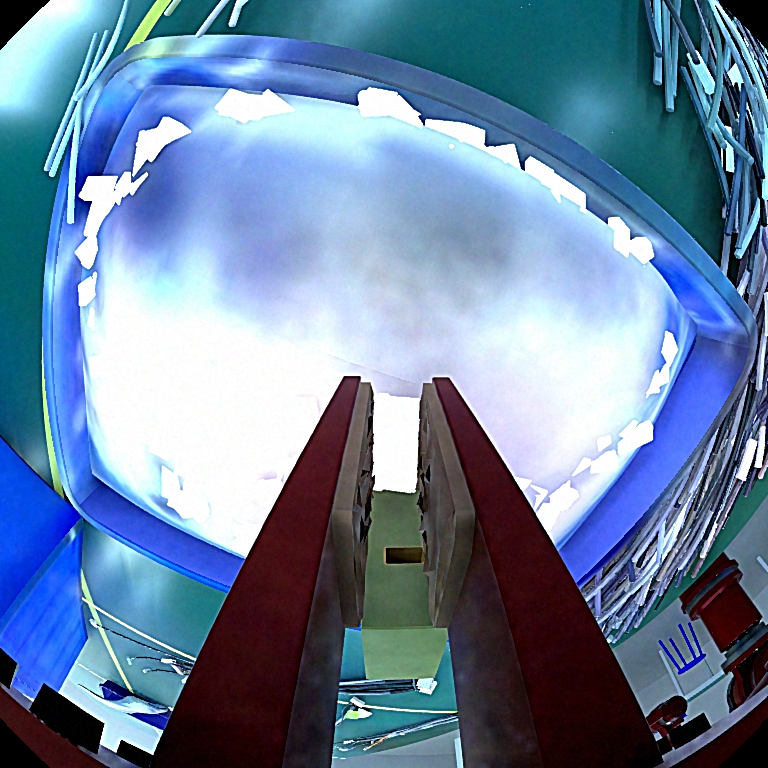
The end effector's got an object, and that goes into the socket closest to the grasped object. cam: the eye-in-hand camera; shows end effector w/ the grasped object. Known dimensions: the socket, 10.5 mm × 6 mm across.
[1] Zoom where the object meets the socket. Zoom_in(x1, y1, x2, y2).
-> zoom_in(230, 360, 520, 650)
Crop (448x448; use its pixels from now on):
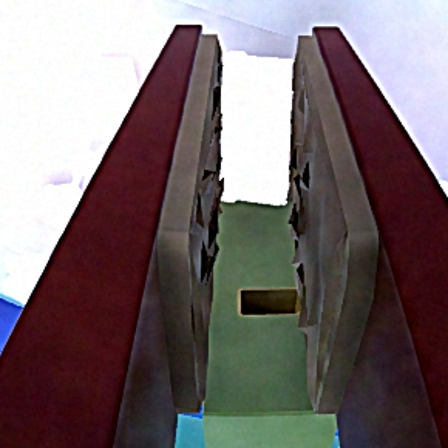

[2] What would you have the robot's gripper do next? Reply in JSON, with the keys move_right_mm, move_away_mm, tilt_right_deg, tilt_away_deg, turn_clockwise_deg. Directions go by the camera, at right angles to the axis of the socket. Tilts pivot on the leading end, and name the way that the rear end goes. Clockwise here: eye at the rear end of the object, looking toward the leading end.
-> {"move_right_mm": 3.0, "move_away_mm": 3.8, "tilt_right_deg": 0, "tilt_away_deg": -12, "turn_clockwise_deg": -17}

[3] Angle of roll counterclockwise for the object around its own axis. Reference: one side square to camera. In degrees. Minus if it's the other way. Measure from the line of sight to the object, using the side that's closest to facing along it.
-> -14

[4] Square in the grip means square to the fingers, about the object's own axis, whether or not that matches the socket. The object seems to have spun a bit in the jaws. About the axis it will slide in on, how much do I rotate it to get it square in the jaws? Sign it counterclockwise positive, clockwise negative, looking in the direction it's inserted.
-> 16°

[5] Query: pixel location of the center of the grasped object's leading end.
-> [255, 198]

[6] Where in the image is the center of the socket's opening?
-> [270, 301]

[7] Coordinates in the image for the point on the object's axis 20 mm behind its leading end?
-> [259, 60]

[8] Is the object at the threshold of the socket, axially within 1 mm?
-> No

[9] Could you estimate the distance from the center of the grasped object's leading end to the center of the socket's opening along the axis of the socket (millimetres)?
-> 27 mm

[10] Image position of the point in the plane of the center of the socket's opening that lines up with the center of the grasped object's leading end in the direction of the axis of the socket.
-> [251, 317]
